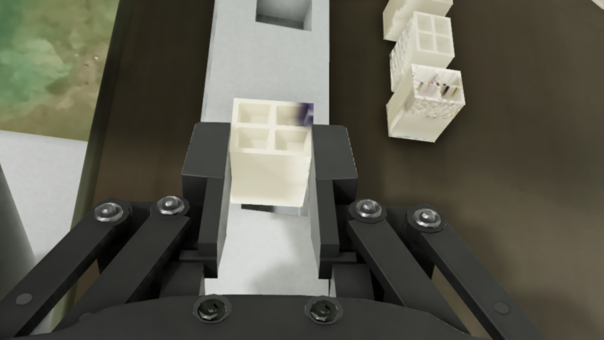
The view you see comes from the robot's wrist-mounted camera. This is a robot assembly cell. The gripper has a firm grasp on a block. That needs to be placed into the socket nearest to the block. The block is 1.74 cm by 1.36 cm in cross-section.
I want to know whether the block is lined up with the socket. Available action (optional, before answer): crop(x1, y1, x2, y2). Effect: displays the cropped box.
crop(160, 90, 350, 280)
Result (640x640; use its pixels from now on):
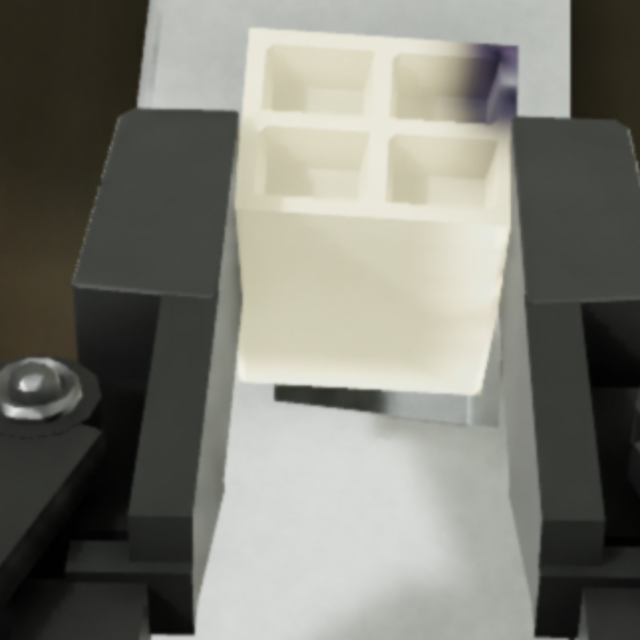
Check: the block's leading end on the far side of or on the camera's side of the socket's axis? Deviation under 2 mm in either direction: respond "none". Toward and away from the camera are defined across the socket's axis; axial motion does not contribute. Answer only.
Camera's side
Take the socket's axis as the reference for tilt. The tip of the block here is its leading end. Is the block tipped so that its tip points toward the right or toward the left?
Its tip points toward the right.
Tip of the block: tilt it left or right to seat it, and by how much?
Left by 8°
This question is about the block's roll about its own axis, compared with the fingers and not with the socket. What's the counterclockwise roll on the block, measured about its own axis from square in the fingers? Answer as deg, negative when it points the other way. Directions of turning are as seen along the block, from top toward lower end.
-1
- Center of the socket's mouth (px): [391, 333]
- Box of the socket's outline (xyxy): [273, 241, 501, 427]
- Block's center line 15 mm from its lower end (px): [373, 198]
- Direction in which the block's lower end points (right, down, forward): [-0.09, 0.49, 0.87]
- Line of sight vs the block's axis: 28°
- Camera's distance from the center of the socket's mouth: 17.1 cm
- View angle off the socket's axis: 29°
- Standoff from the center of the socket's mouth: 13.8 mm
